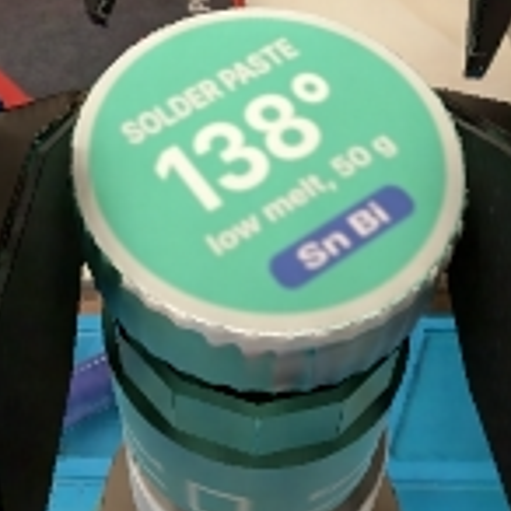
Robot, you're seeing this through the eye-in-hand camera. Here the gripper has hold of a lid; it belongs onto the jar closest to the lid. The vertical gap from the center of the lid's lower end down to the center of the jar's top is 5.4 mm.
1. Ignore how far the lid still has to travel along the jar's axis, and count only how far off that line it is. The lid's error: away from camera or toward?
Away from the camera.
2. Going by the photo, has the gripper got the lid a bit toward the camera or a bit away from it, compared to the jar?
A bit away from the camera, 3 mm.
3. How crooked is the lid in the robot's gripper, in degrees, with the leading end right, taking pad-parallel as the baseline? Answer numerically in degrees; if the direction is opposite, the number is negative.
-1
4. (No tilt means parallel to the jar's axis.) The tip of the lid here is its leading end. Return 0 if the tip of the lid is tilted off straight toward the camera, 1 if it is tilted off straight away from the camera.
1
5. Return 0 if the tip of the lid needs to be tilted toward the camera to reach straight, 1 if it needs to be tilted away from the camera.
0
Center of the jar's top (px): (254, 267)
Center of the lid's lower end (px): (258, 212)
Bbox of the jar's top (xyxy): [104, 149, 410, 420]
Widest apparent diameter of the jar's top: 306 px
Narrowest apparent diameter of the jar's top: 262 px
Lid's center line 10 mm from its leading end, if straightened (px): (261, 152)
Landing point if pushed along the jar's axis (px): (256, 241)
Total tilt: 5°
